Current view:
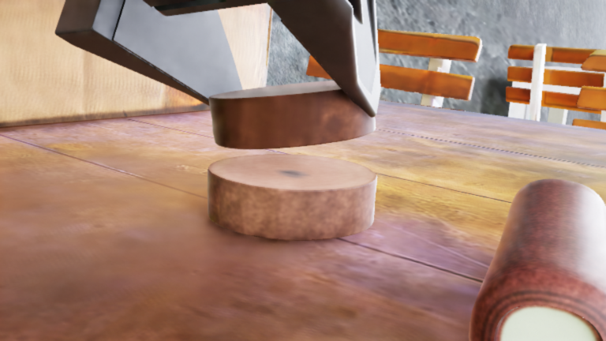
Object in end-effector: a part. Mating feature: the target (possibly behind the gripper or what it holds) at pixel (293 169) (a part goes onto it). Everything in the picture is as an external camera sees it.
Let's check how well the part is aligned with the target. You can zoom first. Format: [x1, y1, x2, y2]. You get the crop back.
[100, 0, 430, 330]
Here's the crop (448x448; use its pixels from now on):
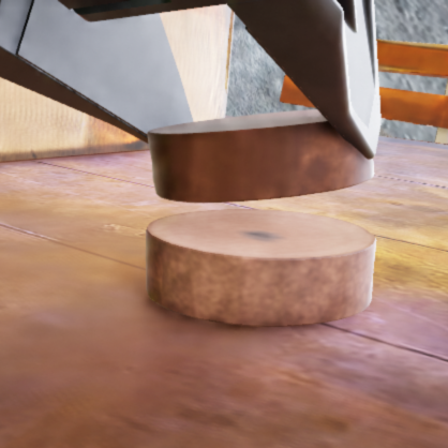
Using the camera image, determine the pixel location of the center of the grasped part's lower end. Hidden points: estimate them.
(266, 182)
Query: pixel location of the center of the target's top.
(262, 230)
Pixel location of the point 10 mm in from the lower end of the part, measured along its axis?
(263, 149)
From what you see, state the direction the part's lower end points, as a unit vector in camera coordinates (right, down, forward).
[0.09, 0.98, 0.20]
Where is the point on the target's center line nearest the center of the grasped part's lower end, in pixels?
(265, 182)
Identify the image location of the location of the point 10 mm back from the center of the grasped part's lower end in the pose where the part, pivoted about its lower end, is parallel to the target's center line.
(268, 149)
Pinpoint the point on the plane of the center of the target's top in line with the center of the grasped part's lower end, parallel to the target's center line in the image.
(264, 229)
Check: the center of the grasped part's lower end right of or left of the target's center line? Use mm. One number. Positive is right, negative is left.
0.5
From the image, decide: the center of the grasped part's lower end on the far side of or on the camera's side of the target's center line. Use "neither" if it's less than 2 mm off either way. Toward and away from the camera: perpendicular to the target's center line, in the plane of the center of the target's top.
neither
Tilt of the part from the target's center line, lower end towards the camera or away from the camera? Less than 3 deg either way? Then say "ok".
ok
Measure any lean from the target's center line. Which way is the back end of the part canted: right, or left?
It's canted left.
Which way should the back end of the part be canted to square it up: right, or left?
It should be canted right.
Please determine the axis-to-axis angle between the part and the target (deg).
8.6
